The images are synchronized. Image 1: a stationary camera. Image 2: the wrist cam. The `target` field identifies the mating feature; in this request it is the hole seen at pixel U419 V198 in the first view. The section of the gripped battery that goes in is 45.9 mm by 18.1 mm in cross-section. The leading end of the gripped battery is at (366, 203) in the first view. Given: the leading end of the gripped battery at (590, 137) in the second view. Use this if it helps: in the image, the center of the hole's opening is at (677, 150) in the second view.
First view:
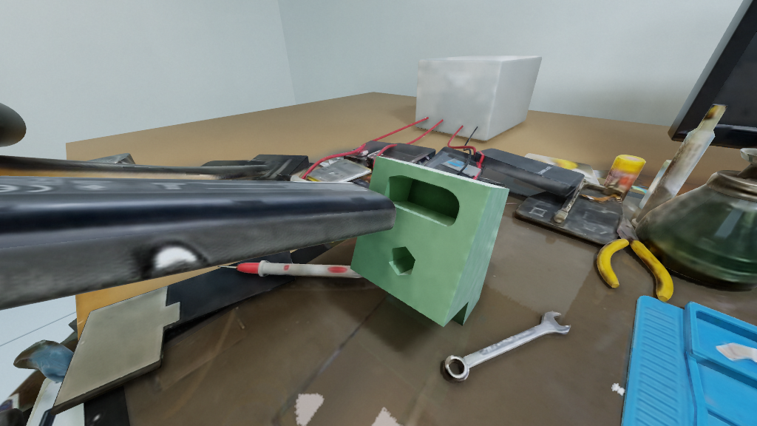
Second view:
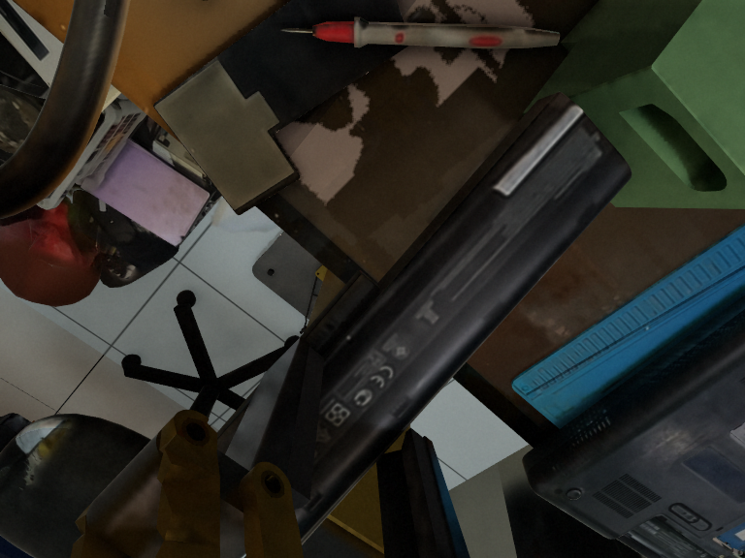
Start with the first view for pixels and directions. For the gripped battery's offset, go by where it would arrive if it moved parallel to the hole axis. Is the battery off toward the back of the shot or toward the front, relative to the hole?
Toward the back
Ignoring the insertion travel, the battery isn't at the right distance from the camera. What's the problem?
It's too far from the camera.
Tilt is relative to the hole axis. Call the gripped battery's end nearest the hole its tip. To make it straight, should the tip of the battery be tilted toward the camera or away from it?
The tip should be tilted 4° away from the camera.
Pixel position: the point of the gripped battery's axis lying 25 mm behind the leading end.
(333, 206)
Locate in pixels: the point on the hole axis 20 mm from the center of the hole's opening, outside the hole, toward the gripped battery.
(400, 198)
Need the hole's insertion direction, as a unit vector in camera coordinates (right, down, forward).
[0.59, -0.05, 0.80]
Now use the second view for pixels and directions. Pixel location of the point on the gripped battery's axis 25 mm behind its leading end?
(545, 188)
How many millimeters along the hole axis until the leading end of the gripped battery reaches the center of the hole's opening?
13.2 mm
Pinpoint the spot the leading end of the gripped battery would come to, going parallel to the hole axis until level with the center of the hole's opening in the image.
(611, 109)
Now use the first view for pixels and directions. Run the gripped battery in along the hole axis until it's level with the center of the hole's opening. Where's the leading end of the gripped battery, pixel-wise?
(379, 203)
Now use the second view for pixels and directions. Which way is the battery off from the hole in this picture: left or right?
left
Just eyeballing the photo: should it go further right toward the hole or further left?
It should go further right.
